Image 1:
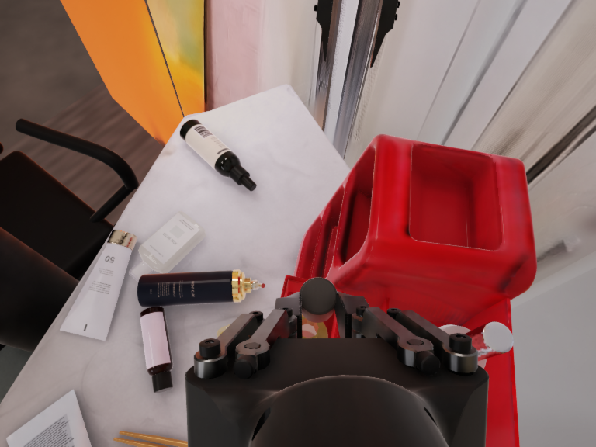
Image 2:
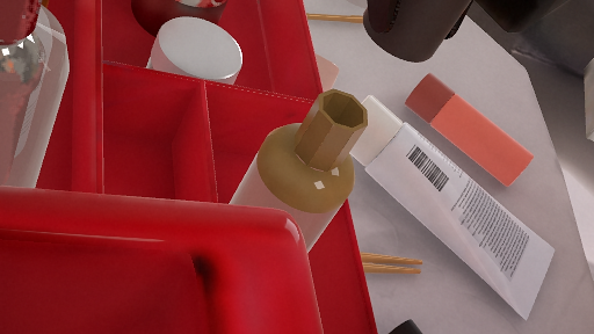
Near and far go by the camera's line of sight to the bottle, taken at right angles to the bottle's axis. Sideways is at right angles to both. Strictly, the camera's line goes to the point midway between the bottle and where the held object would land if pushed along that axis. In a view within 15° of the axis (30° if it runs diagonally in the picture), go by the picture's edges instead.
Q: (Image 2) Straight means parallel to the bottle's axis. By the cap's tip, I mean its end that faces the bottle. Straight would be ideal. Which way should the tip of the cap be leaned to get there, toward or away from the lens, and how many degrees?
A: Away from the lens, 3°

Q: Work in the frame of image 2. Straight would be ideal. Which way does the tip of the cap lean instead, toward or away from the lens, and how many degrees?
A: Toward the lens, 3°

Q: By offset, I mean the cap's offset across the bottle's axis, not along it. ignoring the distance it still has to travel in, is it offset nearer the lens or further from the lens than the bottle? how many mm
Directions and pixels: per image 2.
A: nearer the lens, 6.8 mm

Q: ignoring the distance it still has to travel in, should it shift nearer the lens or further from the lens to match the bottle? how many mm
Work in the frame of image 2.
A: further from the lens, 6.8 mm

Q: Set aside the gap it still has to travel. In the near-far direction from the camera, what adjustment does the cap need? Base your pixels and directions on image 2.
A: Move it farther from the camera.
